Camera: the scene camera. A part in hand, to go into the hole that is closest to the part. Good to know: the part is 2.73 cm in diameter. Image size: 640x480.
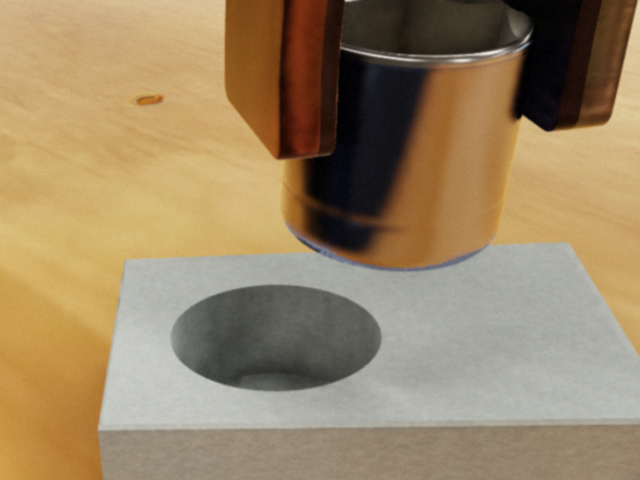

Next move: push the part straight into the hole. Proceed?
Not yet. Swing the part's tail end 5 deg to the left and 3 deg away from the viewer, pivoting on its bottom. Move the part 14.7 mm to the left and 5.7 mm away from the viewer. Then guide it straight in.

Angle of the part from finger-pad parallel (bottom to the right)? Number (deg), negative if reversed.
-1
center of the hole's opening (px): (273, 333)
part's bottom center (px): (384, 225)
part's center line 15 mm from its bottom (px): (399, 118)
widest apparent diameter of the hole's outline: 211 px
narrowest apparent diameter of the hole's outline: 106 px
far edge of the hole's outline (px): (277, 284)
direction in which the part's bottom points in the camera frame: [0.05, 0.85, 0.53]
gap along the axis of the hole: 20.2 mm
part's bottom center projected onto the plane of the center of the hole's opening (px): (380, 356)
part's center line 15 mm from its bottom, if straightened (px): (388, 115)
